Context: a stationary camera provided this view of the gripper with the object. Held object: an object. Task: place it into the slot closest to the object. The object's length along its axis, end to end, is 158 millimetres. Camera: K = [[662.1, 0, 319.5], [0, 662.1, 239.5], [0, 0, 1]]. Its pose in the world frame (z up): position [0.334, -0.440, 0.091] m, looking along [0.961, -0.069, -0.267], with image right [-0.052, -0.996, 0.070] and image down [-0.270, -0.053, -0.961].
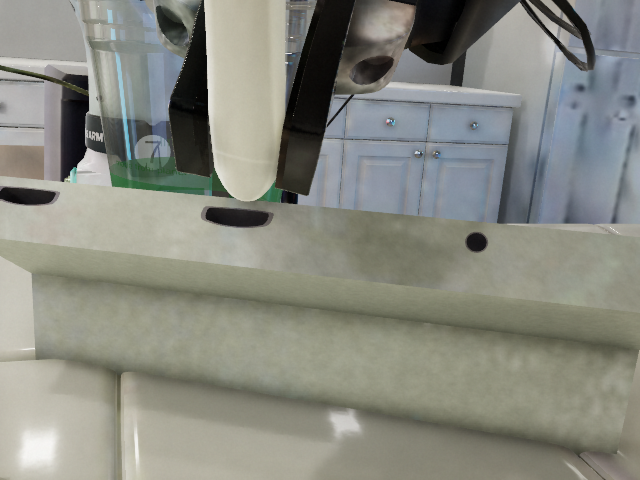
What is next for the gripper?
Swing the object's tail end 14° to the left, pivoting on its leading end. Shift the object 4.1 mm to the left and 1.1 mm toward the bottom of the picture. Then slide it straight in.
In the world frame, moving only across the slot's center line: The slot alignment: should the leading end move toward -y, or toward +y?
+y
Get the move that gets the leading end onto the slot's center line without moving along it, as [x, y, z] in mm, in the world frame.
[0.1, 4.0, -1.5]
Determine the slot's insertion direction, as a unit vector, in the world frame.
[0.79, -0.23, -0.57]
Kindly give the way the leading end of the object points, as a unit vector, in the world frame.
[0.81, 0.02, -0.58]
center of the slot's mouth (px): (236, 217)
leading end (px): (245, 198)
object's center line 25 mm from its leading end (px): (245, 143)
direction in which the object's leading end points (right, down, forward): [-0.11, 0.34, 0.94]
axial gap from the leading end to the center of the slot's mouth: 8.1 mm
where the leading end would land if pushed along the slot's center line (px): (254, 212)
